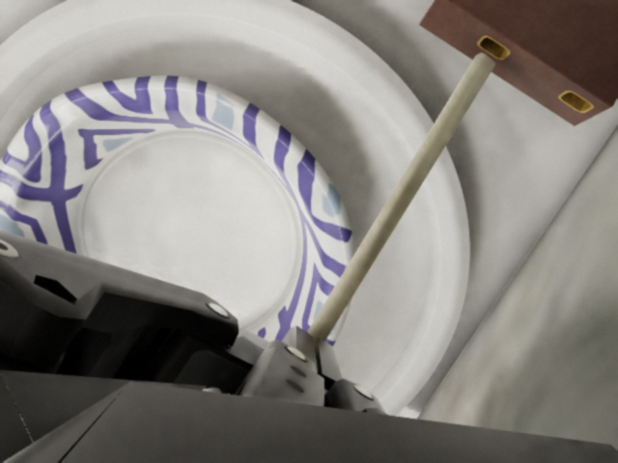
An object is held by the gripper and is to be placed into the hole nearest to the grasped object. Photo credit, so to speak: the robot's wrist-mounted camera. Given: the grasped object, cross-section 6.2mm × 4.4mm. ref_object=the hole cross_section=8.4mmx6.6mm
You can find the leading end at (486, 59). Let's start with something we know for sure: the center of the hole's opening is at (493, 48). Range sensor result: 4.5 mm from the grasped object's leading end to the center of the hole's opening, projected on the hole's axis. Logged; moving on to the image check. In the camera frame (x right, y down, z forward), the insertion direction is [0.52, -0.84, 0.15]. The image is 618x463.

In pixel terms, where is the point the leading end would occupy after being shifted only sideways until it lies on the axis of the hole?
(486, 59)
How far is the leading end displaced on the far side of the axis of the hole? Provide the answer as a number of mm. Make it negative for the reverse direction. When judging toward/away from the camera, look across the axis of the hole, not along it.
-0.2
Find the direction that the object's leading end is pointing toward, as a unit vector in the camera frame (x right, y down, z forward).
[0.53, -0.83, 0.15]
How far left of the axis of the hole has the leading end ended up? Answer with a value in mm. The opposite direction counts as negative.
0.1
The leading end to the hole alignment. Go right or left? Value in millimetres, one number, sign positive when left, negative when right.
-0.1
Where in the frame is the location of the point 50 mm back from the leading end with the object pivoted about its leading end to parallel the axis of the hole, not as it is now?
(403, 195)
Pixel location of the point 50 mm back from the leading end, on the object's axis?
(403, 194)
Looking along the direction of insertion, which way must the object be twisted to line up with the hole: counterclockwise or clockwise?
counterclockwise
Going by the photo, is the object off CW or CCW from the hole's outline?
It's off 10° CW.
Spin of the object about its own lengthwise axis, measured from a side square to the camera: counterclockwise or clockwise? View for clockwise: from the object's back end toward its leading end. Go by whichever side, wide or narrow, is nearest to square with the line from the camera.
Clockwise
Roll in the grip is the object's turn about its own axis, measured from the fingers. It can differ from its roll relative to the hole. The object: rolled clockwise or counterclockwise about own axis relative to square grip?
Clockwise
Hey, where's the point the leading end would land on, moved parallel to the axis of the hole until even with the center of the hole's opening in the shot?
(493, 47)
